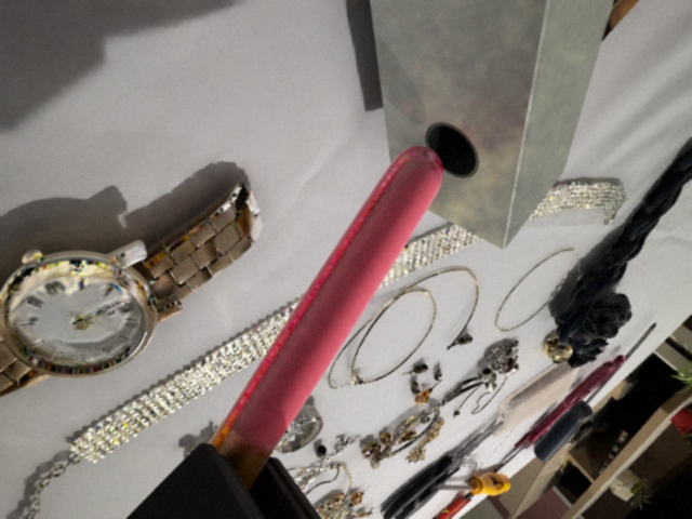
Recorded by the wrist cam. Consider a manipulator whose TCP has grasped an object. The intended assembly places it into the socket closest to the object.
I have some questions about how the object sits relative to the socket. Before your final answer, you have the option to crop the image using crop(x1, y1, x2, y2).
crop(250, 80, 550, 380)
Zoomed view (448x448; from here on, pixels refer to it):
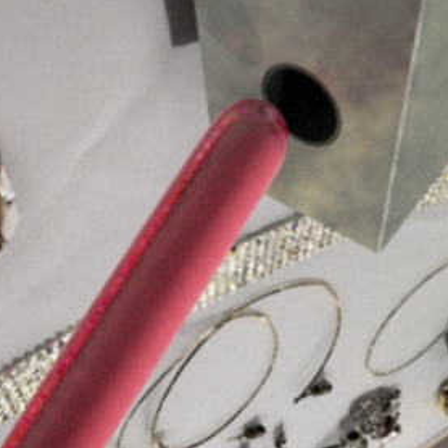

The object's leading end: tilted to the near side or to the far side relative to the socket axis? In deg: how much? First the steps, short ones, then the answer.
If it were straight, the object would be seen about 56° from end-on
It's seen about 64° from end-on
Its tail end leans 64 - 56 = 8° to the far side, so its leading end points to the near side
=> Near side, 8°

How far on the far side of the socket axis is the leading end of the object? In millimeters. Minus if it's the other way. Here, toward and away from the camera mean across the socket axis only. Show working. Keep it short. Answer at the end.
Leading end at [269, 108], socket at [300, 106]
Gap along the axis ≈ 3.8 mm
Pushed straight in, it lands at [284, 92]
Its miss has a component of 0.1 px to the near side
Scale that way ≈ 4.02 px/mm
Offset = 0.1 / 4.02 = 0.0 mm
=> 0.0
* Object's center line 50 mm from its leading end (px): [82, 398]
